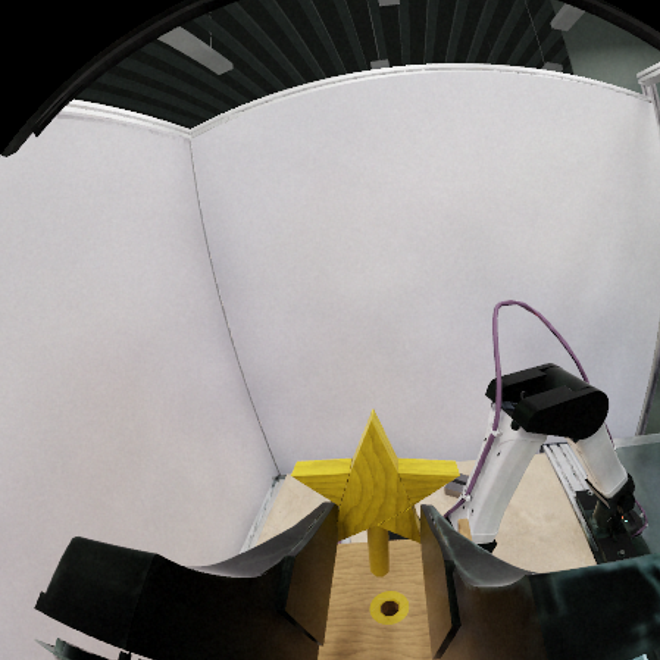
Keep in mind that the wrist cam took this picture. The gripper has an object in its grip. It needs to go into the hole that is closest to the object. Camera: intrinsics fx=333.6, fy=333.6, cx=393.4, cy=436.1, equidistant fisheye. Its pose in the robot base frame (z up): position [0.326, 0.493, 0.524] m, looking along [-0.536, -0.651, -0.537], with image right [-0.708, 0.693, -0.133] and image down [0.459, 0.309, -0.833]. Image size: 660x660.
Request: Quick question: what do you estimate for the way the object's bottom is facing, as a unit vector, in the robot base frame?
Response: [0.13, -0.05, -0.99]
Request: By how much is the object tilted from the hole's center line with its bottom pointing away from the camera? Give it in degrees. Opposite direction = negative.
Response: -1
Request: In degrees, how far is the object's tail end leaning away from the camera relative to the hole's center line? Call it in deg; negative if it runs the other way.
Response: 1
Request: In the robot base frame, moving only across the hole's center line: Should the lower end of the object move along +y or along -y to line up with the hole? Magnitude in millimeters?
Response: +y, 3 mm
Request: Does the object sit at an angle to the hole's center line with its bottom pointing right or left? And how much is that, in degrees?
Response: Left, 8°
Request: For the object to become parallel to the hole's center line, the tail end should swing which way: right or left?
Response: Left
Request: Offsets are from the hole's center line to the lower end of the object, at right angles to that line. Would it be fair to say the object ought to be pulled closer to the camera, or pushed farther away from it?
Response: pulled
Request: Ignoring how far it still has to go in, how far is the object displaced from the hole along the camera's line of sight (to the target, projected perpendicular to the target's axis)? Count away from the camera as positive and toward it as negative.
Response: +4 mm
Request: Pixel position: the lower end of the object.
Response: (380, 571)
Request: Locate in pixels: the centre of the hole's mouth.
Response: (389, 607)
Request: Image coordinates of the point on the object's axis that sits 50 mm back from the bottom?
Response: (376, 502)
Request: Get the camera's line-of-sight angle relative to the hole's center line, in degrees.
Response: 29°
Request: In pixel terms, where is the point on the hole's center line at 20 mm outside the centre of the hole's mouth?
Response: (384, 591)
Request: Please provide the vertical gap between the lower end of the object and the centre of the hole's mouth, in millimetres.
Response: 34 mm
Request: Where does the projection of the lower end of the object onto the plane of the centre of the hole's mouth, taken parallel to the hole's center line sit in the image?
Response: (389, 601)
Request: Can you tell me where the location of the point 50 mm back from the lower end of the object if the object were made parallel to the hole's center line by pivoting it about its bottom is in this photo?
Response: (361, 507)
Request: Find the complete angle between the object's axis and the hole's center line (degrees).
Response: 8°
